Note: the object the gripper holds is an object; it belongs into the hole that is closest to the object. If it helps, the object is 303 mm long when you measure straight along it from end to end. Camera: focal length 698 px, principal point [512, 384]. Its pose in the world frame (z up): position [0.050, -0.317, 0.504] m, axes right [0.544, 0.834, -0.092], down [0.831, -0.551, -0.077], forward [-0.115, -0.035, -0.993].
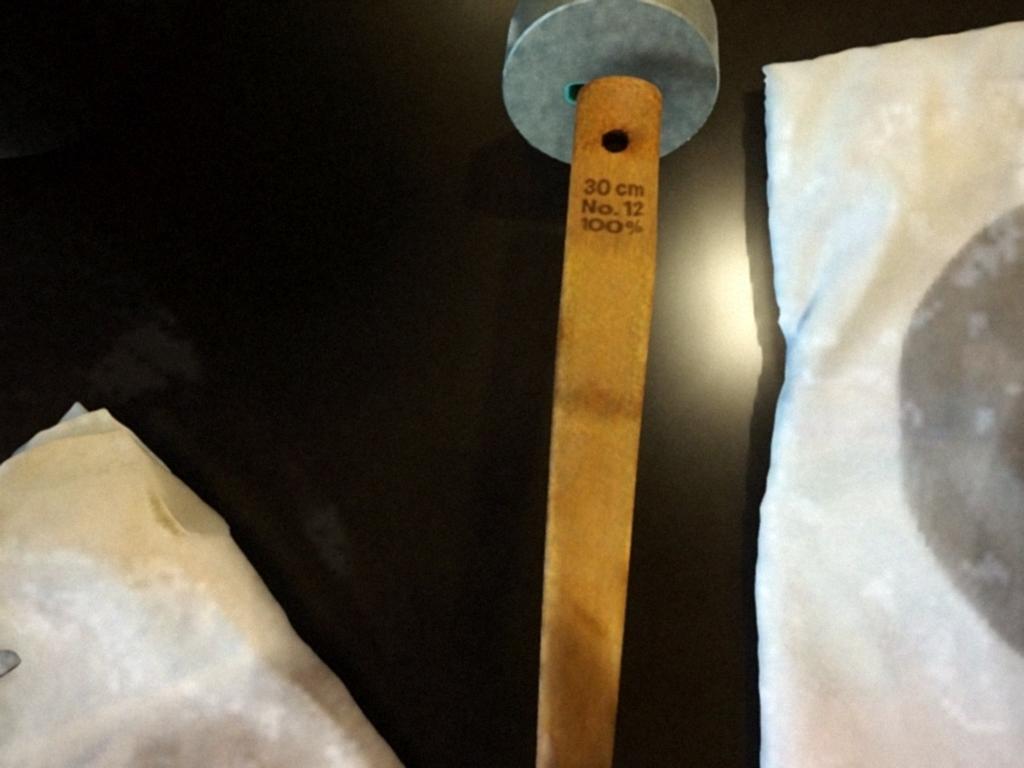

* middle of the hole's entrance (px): [608, 95]
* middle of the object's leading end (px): [619, 84]
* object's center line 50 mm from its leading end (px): [609, 251]
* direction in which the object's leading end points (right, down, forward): [0.10, -0.95, 0.30]
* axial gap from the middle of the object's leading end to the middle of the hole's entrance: 8.8 mm
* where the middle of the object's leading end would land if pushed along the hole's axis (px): [620, 61]
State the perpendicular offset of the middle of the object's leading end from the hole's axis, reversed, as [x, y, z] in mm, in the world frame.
[1.7, -4.6, -10.8]
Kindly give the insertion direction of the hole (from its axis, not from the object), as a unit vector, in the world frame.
[-0.75, 0.56, -0.36]
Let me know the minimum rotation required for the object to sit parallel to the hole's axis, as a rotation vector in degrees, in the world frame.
[-4, -6, 1]
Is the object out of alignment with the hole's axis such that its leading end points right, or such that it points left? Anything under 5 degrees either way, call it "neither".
neither
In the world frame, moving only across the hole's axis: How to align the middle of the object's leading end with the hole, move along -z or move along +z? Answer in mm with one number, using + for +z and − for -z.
-10.8
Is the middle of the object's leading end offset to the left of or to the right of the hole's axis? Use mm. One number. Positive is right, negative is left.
3.0
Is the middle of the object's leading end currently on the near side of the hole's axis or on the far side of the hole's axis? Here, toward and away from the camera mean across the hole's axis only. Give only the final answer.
near side
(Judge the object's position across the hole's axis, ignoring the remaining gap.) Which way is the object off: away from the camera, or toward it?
toward
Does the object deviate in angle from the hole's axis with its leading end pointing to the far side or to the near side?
near side
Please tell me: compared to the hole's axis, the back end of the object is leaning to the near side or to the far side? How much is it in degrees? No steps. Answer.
far side, 7 degrees
